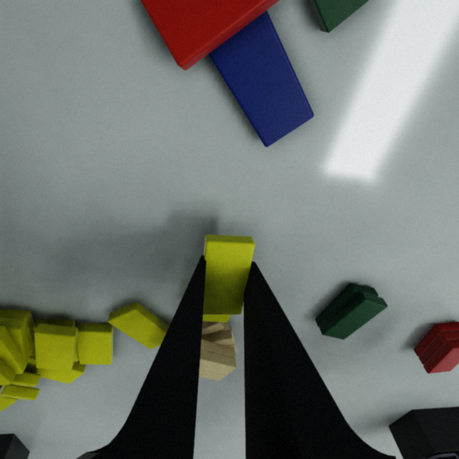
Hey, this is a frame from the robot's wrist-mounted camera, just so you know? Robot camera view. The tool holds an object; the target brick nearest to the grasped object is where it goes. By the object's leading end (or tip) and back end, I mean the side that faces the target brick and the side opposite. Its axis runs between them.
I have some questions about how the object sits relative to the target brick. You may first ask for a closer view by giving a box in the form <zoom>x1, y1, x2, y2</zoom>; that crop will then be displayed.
<zoom>110, 50, 380, 320</zoom>
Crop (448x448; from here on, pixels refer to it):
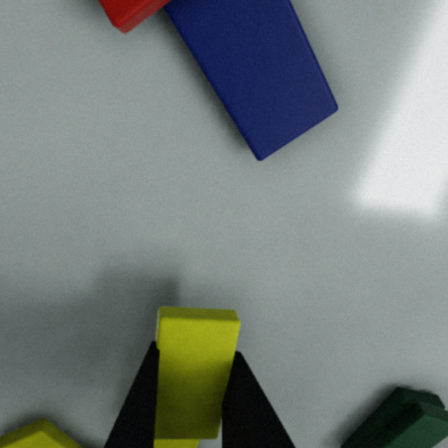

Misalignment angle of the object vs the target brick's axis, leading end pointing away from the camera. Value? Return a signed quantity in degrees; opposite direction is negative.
+10

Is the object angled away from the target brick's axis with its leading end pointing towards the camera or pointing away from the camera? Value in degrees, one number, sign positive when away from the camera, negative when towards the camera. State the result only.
+10

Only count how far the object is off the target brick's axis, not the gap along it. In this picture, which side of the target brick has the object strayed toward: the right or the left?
It has strayed toward the right.

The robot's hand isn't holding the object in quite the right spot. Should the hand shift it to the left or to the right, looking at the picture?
It should shift it to the left.

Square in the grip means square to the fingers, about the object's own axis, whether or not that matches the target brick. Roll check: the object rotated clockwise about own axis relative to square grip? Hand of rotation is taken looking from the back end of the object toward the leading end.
No

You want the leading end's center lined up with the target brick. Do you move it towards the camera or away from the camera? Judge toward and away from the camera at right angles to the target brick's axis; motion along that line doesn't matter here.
Away

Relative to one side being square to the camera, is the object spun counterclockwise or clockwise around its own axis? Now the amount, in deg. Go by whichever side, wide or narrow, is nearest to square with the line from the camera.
Clockwise, 15°

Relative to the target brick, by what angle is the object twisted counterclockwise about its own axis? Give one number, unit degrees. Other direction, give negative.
+7

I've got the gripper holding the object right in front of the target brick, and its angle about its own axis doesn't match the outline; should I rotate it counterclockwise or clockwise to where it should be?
Rotate it 7° clockwise.
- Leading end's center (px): [188, 369]
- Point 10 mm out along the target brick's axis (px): [183, 442]
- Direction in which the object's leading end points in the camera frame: [-0.13, -0.49, 0.86]
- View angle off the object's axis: 39°
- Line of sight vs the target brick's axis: 53°
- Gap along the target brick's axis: 6 mm
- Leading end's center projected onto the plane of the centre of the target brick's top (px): [187, 355]
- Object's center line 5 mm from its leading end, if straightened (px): [190, 382]
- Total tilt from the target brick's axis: 10°
